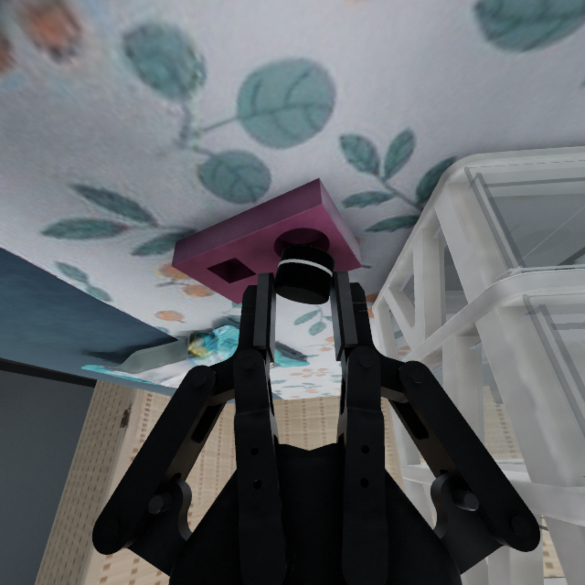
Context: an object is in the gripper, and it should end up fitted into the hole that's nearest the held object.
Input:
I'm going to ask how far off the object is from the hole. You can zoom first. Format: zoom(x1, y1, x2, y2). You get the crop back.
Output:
zoom(250, 200, 370, 320)
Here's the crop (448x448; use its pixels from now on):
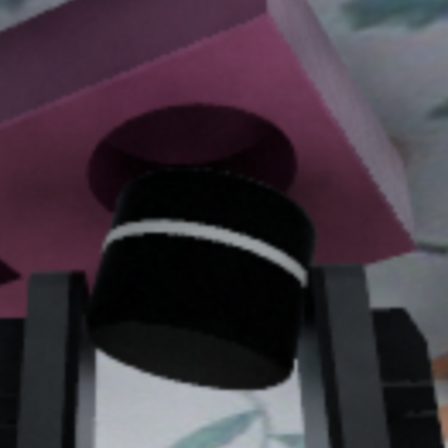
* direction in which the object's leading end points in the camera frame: [0.22, -0.93, 0.28]
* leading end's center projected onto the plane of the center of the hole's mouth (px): (216, 165)

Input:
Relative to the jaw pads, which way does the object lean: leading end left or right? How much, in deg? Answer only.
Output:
14° right
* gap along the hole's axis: 7 mm
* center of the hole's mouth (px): (191, 173)
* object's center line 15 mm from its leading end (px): (195, 314)
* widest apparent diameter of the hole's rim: 210 px
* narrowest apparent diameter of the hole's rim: 127 px
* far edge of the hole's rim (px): (197, 232)

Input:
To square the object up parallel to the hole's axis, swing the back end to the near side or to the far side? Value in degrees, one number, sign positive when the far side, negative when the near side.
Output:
-10

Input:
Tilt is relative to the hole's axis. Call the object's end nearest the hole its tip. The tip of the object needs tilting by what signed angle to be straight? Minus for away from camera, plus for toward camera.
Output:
-10°

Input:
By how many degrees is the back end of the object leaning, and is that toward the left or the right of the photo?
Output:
16°, toward the left.

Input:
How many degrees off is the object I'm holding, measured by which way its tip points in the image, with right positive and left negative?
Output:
16°

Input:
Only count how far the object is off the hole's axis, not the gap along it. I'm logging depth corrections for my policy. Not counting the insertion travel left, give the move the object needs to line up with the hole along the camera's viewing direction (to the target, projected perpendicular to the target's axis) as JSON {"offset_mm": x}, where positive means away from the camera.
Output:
{"offset_mm": 1}

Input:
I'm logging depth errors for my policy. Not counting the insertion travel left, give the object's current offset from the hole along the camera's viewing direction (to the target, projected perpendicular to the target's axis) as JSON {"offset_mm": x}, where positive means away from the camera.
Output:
{"offset_mm": -1}
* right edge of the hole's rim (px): (297, 165)
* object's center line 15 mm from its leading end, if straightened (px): (226, 307)
